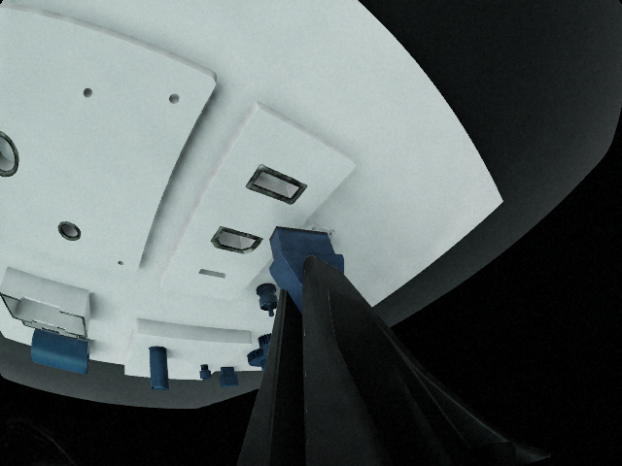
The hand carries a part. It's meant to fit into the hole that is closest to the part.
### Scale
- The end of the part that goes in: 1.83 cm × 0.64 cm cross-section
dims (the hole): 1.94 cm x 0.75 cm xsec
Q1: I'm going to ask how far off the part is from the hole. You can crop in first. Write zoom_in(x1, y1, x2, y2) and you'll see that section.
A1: zoom_in(220, 150, 370, 300)
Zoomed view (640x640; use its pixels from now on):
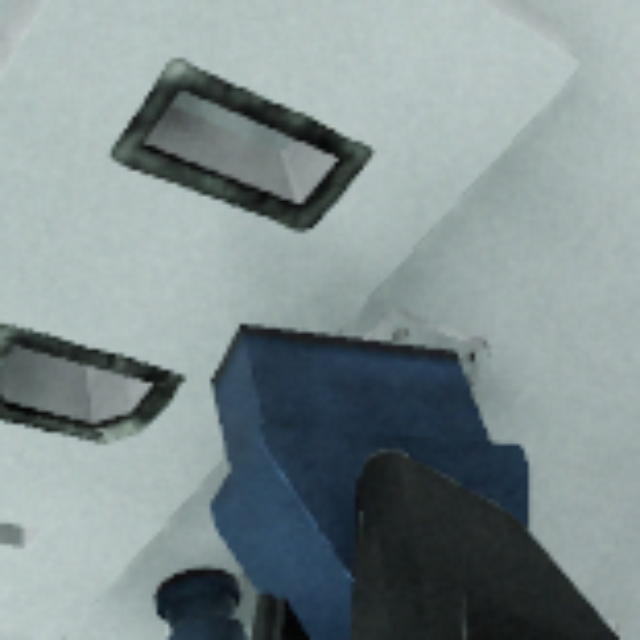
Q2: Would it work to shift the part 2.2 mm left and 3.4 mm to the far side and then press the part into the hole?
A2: No. Turn the part 12 deg clockwise, as seen from its back end. Then make that move, and guide it straight in.
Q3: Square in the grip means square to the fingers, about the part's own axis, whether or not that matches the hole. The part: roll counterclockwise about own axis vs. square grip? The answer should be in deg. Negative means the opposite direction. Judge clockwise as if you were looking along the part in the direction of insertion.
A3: 12
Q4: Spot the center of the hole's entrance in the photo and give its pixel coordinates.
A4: (245, 154)
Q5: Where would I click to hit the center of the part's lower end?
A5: (336, 365)
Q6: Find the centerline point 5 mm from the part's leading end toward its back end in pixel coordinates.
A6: (352, 418)
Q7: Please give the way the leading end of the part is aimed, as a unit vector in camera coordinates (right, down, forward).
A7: [-0.26, -0.76, 0.60]
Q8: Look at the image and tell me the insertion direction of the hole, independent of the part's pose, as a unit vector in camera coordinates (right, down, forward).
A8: [-0.27, -0.74, 0.62]
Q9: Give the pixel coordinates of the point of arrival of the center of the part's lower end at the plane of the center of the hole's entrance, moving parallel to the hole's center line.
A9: (259, 121)
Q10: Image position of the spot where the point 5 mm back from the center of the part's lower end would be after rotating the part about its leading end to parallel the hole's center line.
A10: (353, 417)
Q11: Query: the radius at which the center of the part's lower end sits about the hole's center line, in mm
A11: 4.0
